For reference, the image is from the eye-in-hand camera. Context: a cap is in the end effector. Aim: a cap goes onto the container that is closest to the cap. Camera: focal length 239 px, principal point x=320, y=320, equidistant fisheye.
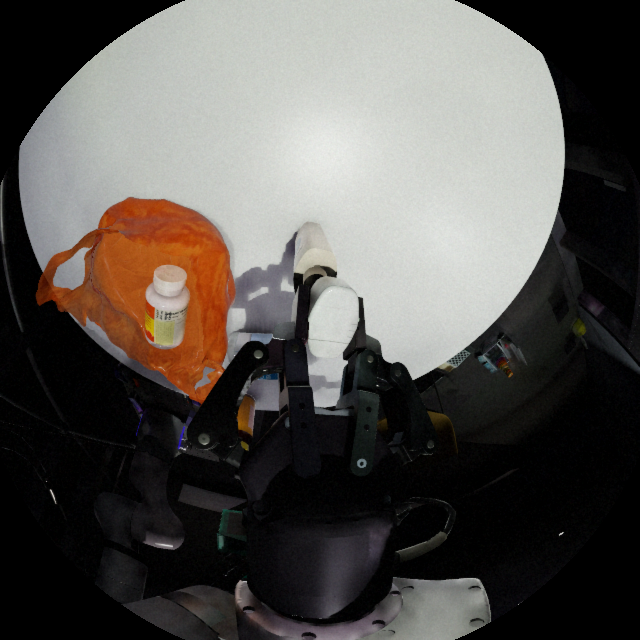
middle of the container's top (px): x=316, y=285
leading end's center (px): x=326, y=310
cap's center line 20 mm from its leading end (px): x=332, y=323
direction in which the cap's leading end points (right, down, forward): [-0.14, -0.40, 0.90]
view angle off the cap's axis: 24°
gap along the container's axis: 17.7 mm
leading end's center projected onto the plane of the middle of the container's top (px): x=323, y=297
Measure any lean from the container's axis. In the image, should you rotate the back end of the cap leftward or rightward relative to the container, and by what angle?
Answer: Leftward, 5°
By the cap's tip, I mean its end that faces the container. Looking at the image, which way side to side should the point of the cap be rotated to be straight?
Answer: Right
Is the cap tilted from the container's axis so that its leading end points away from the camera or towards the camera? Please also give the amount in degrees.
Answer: away, 11°
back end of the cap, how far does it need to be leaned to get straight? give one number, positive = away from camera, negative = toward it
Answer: +11°
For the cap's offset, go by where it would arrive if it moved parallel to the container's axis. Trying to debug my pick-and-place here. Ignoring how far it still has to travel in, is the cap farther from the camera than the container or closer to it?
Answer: Farther
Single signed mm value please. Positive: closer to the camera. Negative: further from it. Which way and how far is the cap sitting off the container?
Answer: -10.3
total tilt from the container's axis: 12°
